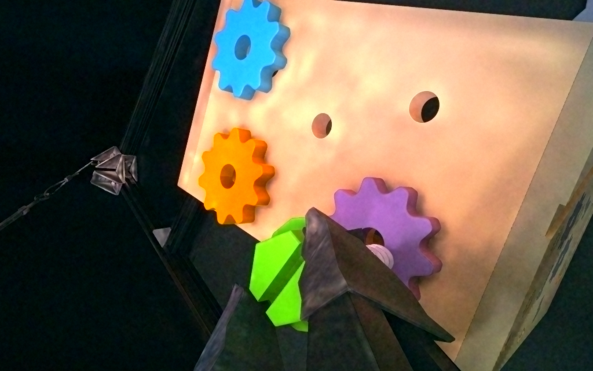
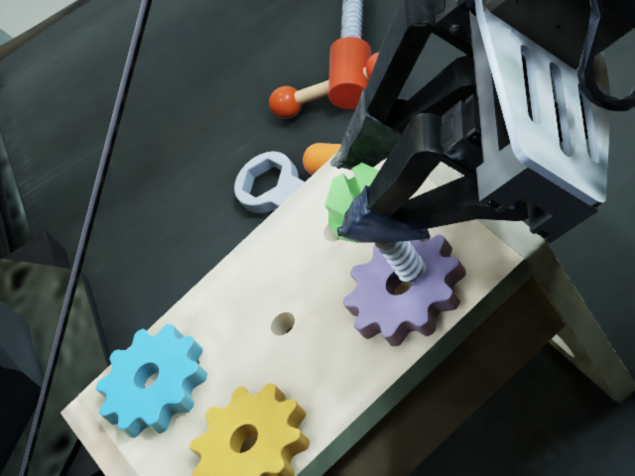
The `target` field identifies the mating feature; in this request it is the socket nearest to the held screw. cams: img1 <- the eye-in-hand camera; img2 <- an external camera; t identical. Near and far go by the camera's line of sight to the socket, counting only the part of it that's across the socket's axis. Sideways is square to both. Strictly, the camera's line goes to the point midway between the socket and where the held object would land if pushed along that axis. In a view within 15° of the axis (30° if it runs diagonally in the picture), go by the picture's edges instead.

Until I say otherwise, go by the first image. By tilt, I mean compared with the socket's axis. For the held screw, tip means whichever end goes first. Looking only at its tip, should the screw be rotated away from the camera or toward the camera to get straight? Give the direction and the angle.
Toward the camera, 3°
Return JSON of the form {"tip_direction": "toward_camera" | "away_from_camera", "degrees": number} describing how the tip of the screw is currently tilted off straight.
{"tip_direction": "away_from_camera", "degrees": 3}
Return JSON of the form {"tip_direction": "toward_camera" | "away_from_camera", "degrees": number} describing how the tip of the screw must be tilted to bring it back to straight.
{"tip_direction": "toward_camera", "degrees": 3}
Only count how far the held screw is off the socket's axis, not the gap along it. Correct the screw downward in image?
No
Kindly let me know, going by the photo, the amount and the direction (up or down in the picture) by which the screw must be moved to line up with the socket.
Up, 6.3 mm
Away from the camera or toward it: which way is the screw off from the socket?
toward
